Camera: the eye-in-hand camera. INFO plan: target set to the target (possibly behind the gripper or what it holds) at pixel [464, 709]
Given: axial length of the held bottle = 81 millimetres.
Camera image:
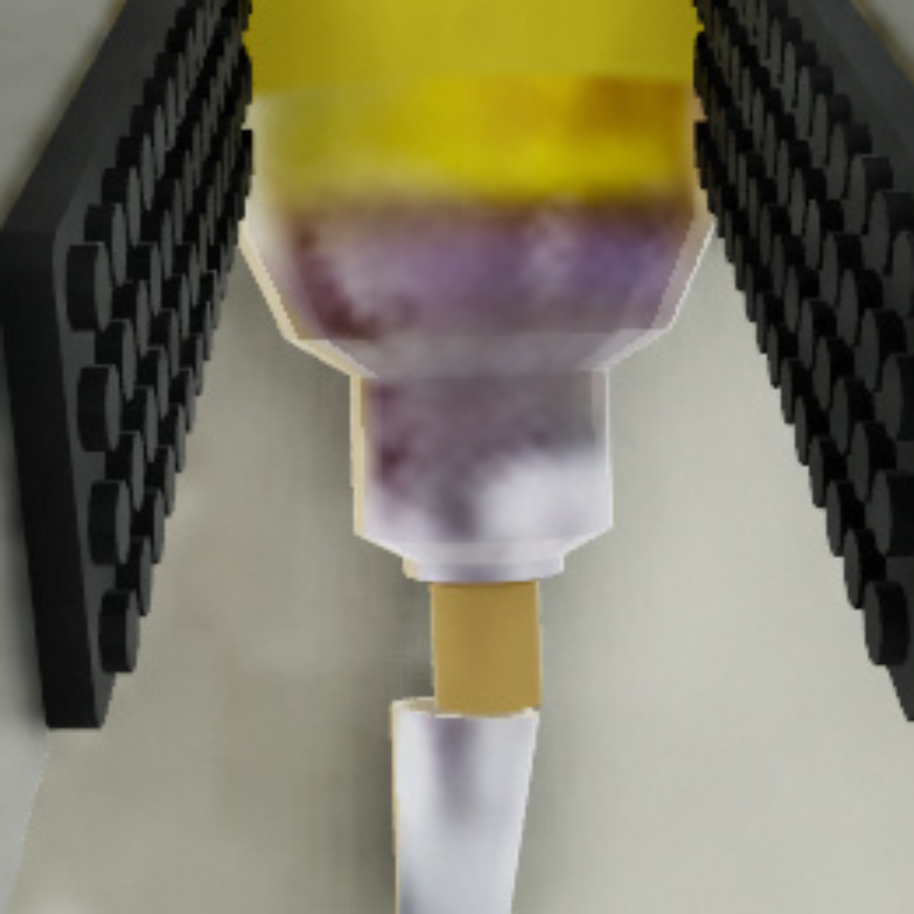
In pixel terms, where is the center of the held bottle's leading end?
[488, 702]

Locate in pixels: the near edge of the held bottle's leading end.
[488, 713]

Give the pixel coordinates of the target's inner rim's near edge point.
[463, 717]

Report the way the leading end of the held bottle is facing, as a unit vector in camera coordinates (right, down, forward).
[0.03, 1.00, -0.02]

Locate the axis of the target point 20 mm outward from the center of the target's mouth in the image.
[480, 430]

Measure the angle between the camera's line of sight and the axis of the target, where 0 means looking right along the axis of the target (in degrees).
82.9

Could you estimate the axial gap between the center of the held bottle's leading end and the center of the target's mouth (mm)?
2

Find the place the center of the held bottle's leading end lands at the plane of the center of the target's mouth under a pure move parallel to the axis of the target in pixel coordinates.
[487, 726]

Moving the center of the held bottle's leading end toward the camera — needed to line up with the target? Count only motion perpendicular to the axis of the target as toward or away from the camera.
No

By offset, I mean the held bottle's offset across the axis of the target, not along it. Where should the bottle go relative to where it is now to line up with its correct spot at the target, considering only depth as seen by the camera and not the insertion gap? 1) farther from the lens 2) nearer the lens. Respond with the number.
1

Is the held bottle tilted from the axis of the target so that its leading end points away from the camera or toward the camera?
Away

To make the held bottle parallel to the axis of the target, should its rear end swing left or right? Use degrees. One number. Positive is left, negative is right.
-5.0

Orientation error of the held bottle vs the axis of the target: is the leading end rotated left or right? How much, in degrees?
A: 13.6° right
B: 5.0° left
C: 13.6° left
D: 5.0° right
D
